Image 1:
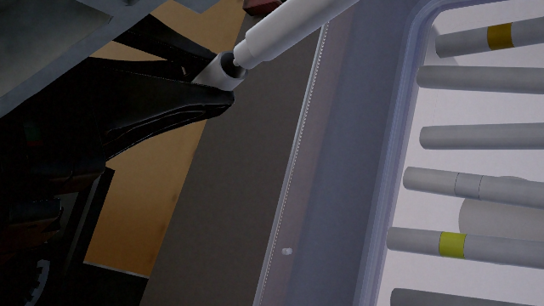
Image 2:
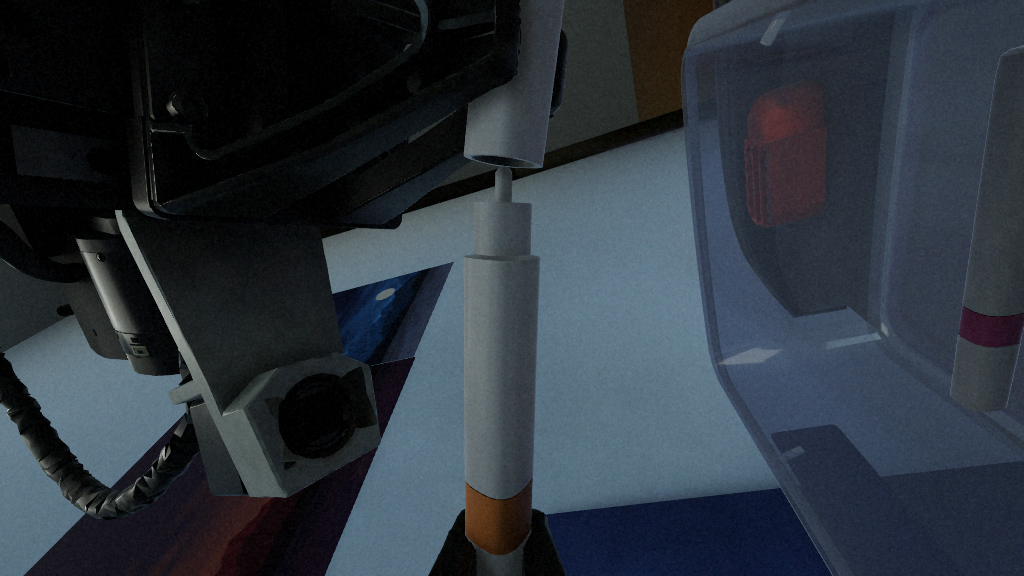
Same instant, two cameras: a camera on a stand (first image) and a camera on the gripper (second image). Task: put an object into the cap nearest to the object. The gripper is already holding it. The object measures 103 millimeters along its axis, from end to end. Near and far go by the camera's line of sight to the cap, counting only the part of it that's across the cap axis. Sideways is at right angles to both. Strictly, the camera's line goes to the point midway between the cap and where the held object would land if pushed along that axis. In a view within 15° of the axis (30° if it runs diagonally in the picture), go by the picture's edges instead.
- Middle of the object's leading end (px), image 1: (234, 63)
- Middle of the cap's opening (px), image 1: (233, 65)
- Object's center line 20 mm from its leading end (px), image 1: (267, 39)
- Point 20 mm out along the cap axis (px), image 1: (261, 39)
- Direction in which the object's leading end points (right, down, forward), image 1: [-0.63, 0.32, 0.70]
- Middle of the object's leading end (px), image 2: (503, 166)
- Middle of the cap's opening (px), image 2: (503, 161)
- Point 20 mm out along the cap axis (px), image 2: (490, 274)
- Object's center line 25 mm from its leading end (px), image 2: (501, 306)
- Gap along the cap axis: 0.8 mm
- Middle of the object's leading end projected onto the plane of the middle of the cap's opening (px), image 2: (504, 161)
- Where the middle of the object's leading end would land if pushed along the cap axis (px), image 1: (233, 64)
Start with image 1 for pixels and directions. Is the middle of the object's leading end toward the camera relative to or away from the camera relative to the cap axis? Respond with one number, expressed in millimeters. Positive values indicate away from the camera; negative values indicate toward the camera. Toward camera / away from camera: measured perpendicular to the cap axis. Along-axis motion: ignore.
0.4
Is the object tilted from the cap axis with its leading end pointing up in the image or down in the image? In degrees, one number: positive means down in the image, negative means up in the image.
-5
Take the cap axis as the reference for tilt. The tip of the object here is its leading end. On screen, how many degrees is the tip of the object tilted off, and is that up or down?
5°, up
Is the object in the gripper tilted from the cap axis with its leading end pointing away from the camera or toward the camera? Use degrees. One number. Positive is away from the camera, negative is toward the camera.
-3
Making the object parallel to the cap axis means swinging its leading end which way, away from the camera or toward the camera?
Away
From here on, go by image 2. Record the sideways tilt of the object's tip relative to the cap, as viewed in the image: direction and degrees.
Left, 6°
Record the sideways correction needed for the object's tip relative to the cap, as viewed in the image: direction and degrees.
Right, 6°
